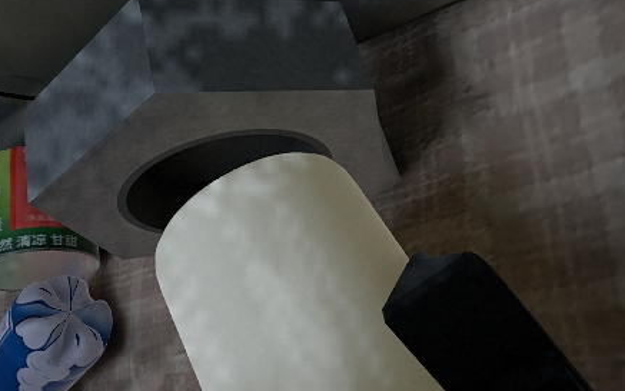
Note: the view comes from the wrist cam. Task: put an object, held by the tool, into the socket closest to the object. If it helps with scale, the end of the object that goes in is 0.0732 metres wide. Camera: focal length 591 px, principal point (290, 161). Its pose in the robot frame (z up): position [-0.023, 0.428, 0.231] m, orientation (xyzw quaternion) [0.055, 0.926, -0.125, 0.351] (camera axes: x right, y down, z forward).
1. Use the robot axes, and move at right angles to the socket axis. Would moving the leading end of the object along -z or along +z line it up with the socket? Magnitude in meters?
-z, 0.0141 m

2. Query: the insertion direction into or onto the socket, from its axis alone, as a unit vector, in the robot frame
[0.31, -0.95, 0.00]

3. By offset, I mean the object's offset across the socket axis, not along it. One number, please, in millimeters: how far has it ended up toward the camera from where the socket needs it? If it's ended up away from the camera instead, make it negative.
+23.6 mm

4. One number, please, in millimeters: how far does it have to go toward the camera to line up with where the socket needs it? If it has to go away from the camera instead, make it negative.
-23.6 mm

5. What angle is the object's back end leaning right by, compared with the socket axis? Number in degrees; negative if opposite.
14

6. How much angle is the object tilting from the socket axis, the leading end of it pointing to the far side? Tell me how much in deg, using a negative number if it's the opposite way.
4

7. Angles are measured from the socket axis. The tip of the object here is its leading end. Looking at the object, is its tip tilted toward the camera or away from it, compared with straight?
away

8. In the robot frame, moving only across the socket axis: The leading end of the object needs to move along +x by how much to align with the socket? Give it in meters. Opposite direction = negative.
0.0185

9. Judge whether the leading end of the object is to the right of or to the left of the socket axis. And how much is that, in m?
Right, 0.0049 m

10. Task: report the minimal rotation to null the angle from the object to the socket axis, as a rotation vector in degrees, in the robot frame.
[6, 2, -13]

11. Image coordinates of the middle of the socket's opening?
(228, 189)

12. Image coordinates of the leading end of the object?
(248, 213)

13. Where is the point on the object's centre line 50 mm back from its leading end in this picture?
(319, 343)

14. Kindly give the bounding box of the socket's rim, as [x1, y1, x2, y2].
[126, 134, 324, 232]

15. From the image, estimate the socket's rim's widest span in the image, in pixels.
202 px

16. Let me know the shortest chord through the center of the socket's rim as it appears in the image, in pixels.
89 px

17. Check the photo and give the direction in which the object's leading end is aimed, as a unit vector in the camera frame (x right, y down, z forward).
[-0.47, -0.74, 0.48]

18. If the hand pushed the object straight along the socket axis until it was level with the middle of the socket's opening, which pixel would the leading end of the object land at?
(235, 158)

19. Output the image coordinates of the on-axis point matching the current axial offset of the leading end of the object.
(240, 240)
